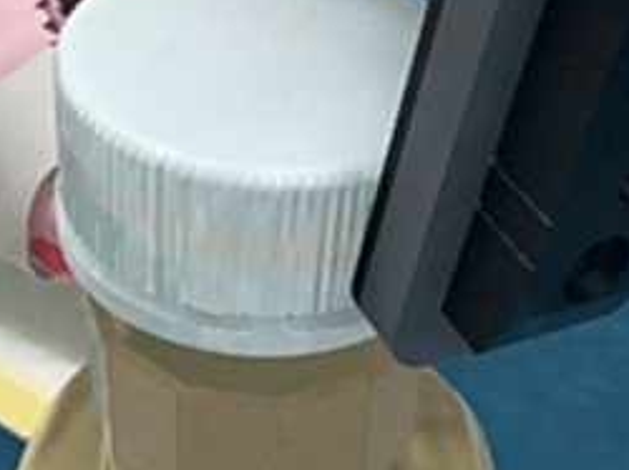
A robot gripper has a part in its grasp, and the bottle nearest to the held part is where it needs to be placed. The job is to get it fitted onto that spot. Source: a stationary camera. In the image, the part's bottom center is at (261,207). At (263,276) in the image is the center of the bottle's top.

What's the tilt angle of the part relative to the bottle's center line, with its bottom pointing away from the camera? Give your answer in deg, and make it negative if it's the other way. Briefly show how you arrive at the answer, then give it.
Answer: If it were straight, the part would be seen about 51° from end-on
It's seen about 49° from end-on
Its tail end leans 51 - 49 = 2° towards the camera, so its bottom points away from the camera
Answer: 2
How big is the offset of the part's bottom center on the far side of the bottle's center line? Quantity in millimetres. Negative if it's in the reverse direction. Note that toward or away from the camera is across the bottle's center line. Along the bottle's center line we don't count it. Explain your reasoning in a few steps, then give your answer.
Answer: Bottom at (261,207), bottle at (263,276)
Gap along the axis ≈ 3.7 mm
Pushed straight on, it lands at (260,236)
Its miss has a component of 39.6 px away from the camera
Scale that way ≈ 6.95 px/mm
Offset = 39.6 / 6.95 = 5.7 mm
Answer: 5.7
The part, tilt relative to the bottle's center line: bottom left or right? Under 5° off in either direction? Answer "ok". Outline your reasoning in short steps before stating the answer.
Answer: Bottom at (261,207)
10 mm back along its center line: (268,124)
If it were straight, that would be at (265,121)
The difference has a component of 3.1 px right
At about 11.14 px/mm, that's 3.1 / 11.14 = 0.3 mm
Its tail end leans asin(0.3 / 10) = 2° that way, so its bottom points left
Answer: ok
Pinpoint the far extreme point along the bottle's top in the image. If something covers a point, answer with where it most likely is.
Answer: (268,172)
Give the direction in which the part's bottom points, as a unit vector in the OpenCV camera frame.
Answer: [-0.13, 0.79, 0.60]
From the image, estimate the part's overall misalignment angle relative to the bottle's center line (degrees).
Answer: 3°
